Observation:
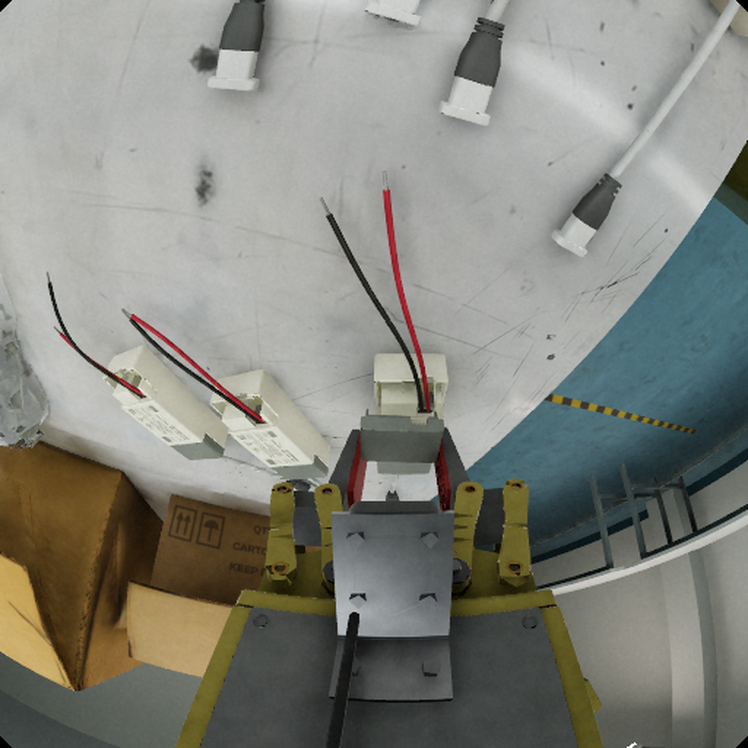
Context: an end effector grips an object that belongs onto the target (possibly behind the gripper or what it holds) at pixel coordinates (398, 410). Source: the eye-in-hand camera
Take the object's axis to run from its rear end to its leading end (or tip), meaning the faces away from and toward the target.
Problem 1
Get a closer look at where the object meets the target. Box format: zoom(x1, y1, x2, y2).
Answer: zoom(310, 350, 460, 500)
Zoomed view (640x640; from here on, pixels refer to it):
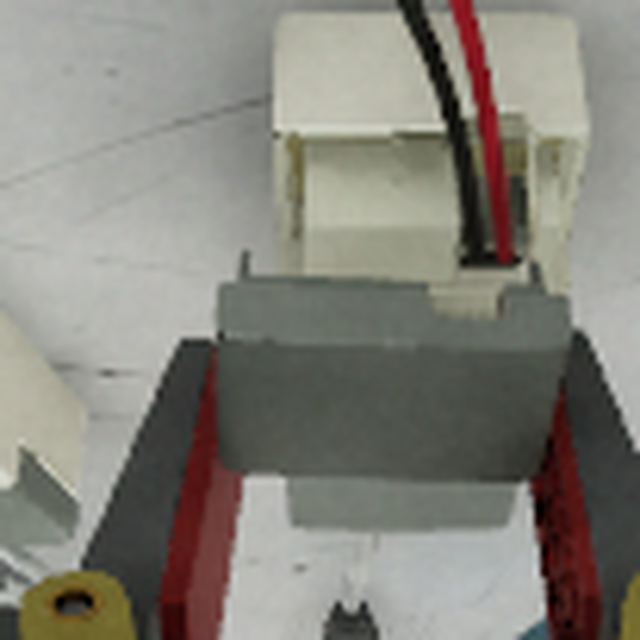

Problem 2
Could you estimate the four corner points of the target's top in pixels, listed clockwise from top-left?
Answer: (301, 227), (458, 226), (452, 281), (303, 282)

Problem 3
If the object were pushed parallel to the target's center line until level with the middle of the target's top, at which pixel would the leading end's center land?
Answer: (383, 230)

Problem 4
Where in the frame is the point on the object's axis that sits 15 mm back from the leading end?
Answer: (386, 408)

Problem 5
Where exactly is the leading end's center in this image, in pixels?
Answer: (384, 313)

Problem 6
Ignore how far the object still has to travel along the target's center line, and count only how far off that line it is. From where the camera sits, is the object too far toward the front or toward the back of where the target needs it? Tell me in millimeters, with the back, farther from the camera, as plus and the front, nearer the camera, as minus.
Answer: -5.7 mm

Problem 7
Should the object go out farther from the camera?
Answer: Yes

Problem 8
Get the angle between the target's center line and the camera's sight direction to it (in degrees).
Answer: 56°

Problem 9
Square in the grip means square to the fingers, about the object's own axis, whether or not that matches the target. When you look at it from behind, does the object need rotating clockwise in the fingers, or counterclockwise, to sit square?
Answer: counterclockwise

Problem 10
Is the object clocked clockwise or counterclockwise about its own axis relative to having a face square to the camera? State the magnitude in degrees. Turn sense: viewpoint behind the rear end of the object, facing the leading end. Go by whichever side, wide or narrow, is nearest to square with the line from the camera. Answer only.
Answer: clockwise, 5°

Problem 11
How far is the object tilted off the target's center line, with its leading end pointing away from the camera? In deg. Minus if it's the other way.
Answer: 11

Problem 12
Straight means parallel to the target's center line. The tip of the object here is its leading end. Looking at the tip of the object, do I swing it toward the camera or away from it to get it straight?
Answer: Toward

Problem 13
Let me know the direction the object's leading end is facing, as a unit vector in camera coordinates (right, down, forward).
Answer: [0.04, -0.63, 0.77]
